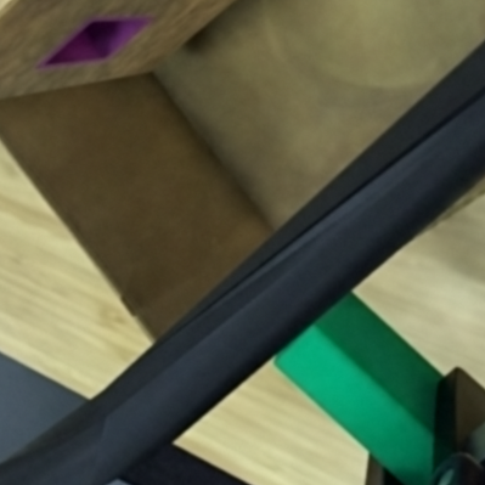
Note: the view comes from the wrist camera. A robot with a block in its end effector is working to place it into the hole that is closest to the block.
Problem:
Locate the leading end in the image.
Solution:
(303, 315)

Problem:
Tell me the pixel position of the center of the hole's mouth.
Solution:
(99, 41)

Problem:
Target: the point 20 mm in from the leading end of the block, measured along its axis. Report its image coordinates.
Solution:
(364, 370)

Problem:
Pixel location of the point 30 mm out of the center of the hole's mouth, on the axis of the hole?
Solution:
(174, 140)

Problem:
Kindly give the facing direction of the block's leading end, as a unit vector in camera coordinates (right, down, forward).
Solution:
[-0.74, -0.68, -0.01]

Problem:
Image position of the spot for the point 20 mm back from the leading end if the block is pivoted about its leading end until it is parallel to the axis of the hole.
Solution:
(353, 381)

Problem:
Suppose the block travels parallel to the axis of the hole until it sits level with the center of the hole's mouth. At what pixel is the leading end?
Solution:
(101, 46)

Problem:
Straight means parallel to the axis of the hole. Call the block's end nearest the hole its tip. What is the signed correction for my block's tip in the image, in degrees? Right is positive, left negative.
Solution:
10°

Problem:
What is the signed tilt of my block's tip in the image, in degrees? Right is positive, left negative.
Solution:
-10°

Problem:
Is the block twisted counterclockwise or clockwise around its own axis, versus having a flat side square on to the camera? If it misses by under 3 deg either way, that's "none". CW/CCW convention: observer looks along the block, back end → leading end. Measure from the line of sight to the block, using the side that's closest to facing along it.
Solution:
counterclockwise

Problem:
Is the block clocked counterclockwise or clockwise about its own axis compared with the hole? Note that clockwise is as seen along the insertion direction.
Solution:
counterclockwise

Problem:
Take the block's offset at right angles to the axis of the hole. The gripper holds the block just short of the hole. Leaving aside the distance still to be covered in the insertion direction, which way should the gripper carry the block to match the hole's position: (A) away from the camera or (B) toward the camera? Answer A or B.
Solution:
B
